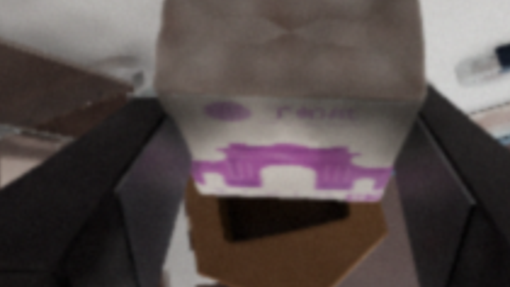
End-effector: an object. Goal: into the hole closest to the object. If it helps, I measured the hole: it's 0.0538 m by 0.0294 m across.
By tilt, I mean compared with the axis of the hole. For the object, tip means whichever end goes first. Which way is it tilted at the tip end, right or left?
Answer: left
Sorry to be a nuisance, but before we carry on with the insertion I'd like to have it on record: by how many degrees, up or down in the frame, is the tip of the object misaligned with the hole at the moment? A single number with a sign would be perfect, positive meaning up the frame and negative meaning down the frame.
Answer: -6.1°
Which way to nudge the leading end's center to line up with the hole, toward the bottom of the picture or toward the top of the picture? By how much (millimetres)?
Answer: up, 1.3 mm
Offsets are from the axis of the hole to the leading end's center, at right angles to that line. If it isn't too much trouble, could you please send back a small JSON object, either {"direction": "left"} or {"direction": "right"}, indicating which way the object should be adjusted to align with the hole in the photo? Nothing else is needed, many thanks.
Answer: {"direction": "left"}
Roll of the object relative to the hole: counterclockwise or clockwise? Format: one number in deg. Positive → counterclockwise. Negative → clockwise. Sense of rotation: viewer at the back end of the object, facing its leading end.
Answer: -13.5
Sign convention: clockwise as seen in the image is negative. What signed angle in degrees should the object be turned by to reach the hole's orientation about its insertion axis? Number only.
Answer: 13.5
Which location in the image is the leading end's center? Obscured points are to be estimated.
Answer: (289, 152)
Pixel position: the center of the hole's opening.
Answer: (281, 196)
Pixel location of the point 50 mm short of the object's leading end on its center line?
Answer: (289, 84)
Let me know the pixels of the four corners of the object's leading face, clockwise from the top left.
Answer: (205, 105), (378, 111), (382, 203), (196, 196)
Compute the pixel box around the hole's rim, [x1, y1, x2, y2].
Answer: [213, 148, 352, 246]
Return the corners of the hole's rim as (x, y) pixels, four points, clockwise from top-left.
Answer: (213, 174), (335, 148), (352, 218), (224, 246)
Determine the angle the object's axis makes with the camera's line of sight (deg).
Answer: 17.6°
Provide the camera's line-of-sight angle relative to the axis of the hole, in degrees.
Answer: 8.6°
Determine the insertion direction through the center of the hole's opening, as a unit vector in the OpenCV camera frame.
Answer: [0.08, 0.42, 0.91]
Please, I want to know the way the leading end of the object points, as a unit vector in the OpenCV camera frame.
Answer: [0.04, 0.51, 0.86]
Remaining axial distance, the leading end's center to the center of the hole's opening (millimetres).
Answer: Can't tell exactly when looking along the axis: about 73 to 104 mm. A side view would help.
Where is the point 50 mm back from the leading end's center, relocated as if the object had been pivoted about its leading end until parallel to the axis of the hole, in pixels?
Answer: (280, 107)
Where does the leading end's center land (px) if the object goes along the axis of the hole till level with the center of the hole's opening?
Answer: (299, 199)
